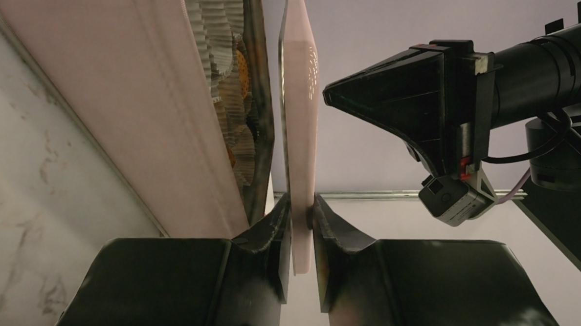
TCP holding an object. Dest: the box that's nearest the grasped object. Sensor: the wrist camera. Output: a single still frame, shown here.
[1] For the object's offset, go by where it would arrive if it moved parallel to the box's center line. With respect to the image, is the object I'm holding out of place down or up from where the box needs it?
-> down
